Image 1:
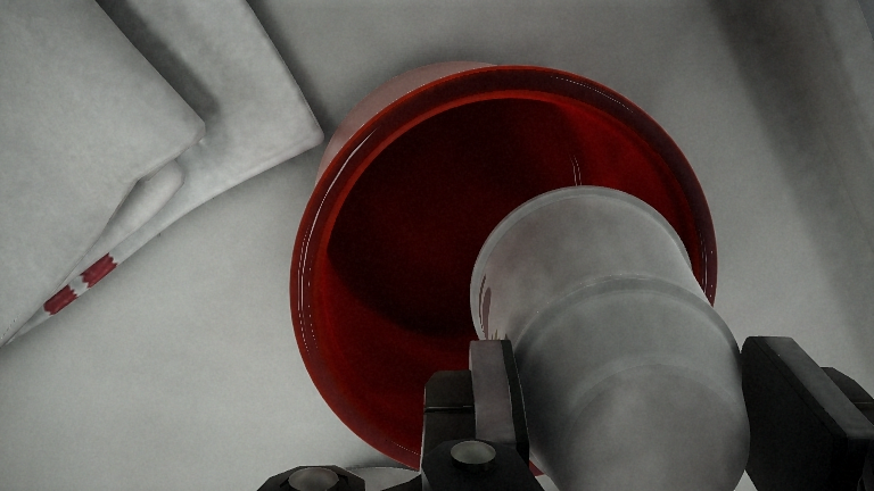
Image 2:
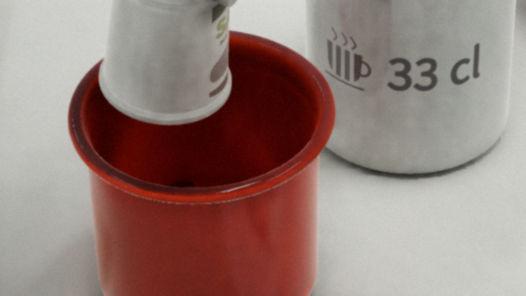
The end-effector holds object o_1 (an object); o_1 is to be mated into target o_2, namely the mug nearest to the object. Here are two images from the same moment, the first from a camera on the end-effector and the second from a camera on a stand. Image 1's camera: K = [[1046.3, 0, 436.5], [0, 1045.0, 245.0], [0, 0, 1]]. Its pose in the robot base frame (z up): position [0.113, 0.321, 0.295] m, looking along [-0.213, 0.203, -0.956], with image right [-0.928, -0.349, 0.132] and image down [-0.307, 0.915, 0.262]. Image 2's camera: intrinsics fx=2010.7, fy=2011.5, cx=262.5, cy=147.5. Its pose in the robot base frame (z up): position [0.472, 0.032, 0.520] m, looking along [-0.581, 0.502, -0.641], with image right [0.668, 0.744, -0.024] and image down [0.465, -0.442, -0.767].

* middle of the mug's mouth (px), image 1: (507, 286)
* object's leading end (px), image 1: (580, 292)
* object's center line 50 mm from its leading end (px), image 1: (626, 394)
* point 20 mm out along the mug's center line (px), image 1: (527, 318)
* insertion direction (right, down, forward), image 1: [-0.13, -0.26, 0.96]
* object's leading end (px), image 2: (165, 81)
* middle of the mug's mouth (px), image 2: (202, 108)
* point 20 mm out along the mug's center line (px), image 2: (199, 62)
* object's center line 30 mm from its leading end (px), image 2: (170, 13)
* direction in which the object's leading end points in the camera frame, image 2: [-0.09, 0.74, 0.67]
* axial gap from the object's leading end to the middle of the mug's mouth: 7.1 mm
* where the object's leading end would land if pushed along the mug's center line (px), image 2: (166, 97)
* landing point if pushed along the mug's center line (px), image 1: (571, 282)
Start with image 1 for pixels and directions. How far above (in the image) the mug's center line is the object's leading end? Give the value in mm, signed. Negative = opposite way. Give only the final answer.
0.4
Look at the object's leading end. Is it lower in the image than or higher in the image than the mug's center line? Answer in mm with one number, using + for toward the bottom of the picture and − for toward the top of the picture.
-0.4
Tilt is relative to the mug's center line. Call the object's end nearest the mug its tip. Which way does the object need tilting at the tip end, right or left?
Left
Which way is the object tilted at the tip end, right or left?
Right
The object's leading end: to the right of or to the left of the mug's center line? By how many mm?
right, 13.9 mm
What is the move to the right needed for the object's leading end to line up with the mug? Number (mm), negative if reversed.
-13.9
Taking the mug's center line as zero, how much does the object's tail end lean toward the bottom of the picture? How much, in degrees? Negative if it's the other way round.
1
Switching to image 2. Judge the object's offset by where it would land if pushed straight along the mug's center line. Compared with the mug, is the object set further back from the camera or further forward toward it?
Further back
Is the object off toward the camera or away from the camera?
away from the camera
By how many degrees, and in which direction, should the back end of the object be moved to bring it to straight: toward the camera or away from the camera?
3°, away from the camera
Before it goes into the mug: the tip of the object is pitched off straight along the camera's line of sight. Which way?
Away from the lens
